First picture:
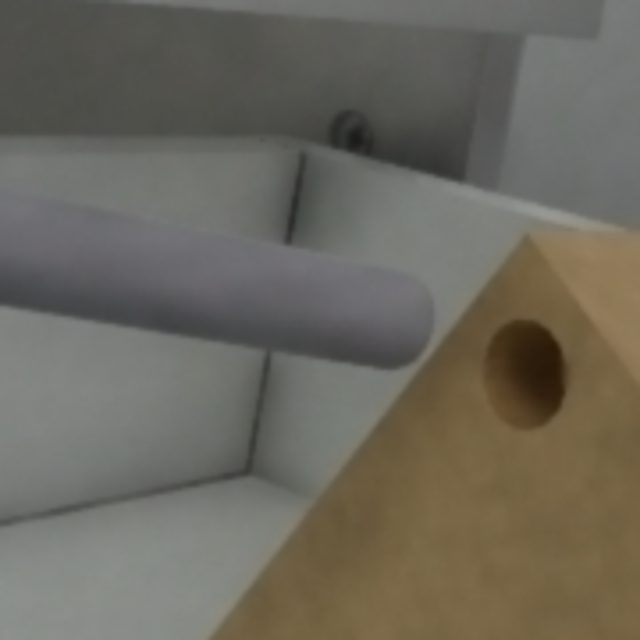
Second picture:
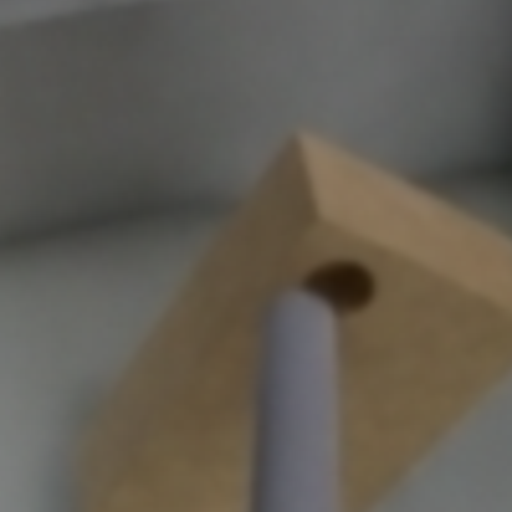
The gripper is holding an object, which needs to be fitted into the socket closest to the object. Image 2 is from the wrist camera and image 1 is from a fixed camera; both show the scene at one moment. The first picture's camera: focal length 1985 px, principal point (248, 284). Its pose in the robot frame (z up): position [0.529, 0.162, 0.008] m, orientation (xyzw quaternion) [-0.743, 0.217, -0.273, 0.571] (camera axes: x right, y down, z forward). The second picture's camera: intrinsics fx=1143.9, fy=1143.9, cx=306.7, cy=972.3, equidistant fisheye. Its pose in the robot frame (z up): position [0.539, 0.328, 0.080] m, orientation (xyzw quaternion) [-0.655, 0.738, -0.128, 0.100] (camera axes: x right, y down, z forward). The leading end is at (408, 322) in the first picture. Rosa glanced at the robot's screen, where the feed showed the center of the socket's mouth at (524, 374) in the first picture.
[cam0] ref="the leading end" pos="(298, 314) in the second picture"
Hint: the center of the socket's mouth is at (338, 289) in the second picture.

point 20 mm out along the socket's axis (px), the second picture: (356, 364)
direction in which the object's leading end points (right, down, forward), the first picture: [0.80, 0.15, 0.58]
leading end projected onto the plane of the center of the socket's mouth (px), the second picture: (289, 273)
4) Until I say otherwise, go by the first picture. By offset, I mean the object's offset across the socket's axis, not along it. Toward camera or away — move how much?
6.4 mm toward the camera.
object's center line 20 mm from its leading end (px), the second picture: (296, 382)
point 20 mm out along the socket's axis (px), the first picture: (396, 382)
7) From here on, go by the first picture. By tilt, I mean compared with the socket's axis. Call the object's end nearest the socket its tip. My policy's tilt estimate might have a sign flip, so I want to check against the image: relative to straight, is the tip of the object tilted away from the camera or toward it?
The tip is tilted toward the camera.
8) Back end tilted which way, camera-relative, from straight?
Away from the camera.
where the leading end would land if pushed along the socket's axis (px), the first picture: (478, 320)
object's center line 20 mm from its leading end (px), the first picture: (263, 295)
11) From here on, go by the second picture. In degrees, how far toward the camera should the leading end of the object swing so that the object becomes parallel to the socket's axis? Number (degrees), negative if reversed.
9.0
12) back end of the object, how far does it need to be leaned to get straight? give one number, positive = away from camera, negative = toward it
+9.0°
